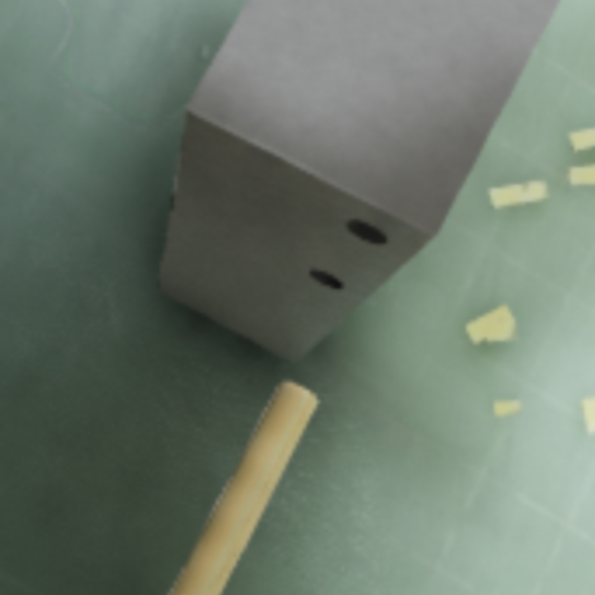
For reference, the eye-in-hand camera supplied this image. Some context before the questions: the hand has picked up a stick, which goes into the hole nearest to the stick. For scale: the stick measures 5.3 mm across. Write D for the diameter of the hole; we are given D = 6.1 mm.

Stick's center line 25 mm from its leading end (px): (208, 567)
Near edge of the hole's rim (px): (370, 224)
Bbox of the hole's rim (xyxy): [346, 220, 387, 244]
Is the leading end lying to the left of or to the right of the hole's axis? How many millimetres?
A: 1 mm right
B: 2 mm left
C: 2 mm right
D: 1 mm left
C
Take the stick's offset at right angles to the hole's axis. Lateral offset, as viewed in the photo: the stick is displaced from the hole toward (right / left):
Right
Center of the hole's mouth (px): (366, 232)
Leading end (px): (299, 390)
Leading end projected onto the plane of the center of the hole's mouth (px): (391, 217)
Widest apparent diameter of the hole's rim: 45 px
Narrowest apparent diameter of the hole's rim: 16 px
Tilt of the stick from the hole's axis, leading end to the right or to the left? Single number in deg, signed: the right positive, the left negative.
-1
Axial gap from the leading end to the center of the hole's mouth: 26 mm
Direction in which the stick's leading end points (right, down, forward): [0.48, -0.86, 0.17]
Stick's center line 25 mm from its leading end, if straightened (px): (206, 566)
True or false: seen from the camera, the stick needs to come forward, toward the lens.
False
